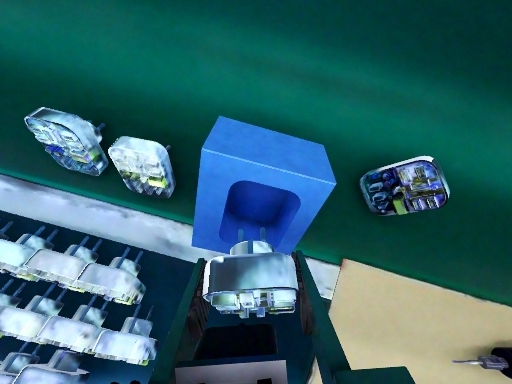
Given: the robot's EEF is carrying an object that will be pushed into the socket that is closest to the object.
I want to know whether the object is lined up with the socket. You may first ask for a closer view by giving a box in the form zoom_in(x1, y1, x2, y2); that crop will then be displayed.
zoom_in(160, 110, 380, 330)
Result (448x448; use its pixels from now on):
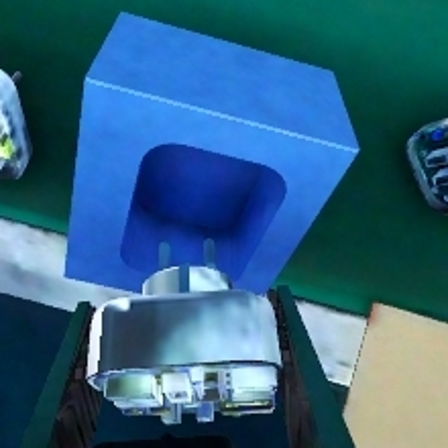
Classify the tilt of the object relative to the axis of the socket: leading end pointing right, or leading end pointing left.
Left
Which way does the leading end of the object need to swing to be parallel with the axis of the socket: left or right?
Right
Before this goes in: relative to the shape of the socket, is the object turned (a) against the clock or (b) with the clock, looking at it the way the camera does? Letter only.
a
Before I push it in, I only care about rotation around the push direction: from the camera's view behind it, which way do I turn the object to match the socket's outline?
Clockwise
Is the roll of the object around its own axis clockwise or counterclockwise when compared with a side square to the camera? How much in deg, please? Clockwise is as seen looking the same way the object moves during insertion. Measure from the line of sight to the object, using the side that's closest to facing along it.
Counterclockwise, 4.4°
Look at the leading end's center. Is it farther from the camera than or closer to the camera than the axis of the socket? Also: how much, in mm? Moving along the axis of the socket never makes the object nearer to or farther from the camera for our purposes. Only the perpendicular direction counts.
Farther, 5.4 mm
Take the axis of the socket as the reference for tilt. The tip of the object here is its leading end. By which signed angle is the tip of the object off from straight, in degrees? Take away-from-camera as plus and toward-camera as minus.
-12.1°
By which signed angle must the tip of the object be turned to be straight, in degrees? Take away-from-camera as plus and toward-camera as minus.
+12.1°
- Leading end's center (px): (186, 241)
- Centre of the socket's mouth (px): (195, 226)
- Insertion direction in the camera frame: [0.08, -0.64, 0.76]
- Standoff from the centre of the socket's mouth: 4.3 mm
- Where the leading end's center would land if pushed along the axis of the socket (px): (187, 233)
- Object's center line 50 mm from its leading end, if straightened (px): (172, 354)
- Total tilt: 14.4°
